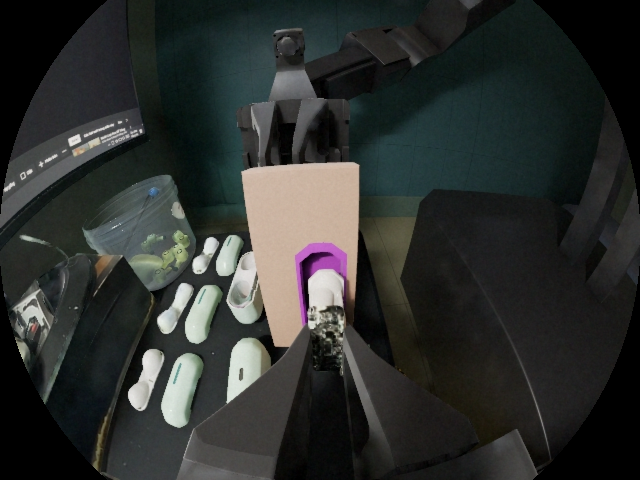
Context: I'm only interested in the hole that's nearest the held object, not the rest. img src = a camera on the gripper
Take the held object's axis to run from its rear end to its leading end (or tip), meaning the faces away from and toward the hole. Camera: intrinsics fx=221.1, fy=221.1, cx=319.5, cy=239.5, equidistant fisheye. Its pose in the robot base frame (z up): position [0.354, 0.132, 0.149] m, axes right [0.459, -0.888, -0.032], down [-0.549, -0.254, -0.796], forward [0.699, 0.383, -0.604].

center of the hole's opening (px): [322, 300]
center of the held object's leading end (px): [326, 314]
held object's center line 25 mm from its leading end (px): [327, 348]
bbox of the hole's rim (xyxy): [299, 252, 343, 335]
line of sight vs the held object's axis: 39 degrees
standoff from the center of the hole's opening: 9 mm
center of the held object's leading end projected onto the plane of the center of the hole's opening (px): [326, 304]
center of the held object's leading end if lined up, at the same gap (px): [323, 310]
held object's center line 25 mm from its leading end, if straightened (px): [328, 350]

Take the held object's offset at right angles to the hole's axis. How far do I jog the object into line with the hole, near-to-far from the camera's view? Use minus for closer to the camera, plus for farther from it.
-3 mm

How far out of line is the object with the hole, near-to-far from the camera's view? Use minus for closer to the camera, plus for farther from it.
+3 mm

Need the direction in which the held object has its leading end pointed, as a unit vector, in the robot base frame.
[0.84, 0.45, -0.30]

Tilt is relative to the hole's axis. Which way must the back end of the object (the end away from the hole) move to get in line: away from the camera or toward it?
Away from the camera

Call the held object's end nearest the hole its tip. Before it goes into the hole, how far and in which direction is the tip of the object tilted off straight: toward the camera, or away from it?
4° away from the camera

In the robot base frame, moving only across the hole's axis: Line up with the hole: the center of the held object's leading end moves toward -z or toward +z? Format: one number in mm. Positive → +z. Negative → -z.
+3

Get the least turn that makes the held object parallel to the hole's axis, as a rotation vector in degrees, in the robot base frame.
[2, -4, 1]

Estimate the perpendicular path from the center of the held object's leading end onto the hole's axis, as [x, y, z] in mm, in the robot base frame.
[-0.2, 2.0, 3.2]

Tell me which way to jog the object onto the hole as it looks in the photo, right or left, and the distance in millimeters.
Left, 2 millimeters

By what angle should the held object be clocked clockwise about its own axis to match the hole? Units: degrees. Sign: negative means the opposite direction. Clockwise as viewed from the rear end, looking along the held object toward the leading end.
-1
